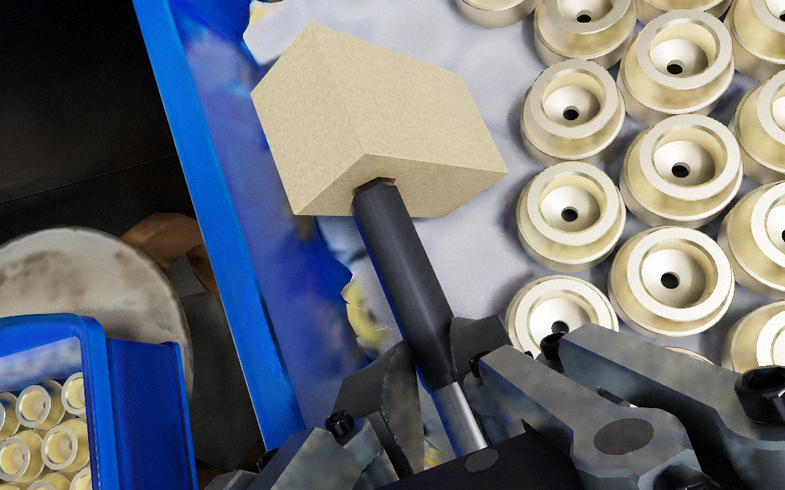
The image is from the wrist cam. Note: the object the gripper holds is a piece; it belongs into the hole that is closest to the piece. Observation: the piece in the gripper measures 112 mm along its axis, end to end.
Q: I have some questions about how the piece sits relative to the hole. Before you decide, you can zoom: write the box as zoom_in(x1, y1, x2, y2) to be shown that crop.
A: zoom_in(280, 130, 510, 360)
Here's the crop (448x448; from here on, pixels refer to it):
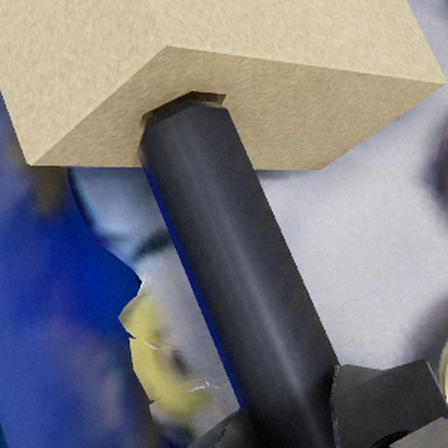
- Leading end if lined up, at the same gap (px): (182, 123)
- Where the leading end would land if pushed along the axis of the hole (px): (174, 114)
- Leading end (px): (177, 120)
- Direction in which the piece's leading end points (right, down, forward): [-0.37, -0.88, 0.30]
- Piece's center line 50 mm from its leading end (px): (294, 396)
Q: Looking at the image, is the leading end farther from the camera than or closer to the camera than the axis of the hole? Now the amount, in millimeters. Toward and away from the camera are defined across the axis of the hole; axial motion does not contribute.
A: Closer, 1.9 mm
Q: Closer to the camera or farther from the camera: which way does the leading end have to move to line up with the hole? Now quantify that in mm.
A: Farther, 1.9 mm
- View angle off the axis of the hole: 67°
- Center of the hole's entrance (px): (179, 116)
